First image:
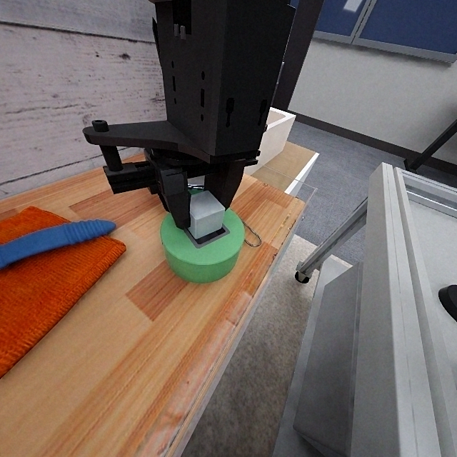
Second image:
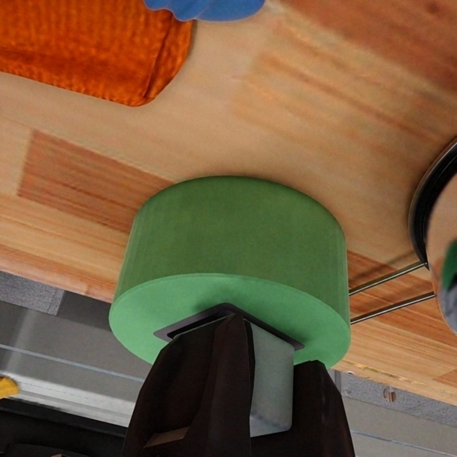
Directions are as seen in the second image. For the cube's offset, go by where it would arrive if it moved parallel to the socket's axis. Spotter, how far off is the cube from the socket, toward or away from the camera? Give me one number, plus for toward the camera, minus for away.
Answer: +3.0 mm
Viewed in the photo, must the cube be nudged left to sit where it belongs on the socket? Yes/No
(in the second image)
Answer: Yes
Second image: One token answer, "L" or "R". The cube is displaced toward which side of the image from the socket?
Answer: R
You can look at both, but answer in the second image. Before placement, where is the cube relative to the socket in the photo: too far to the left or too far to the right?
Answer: It's too far to the right.
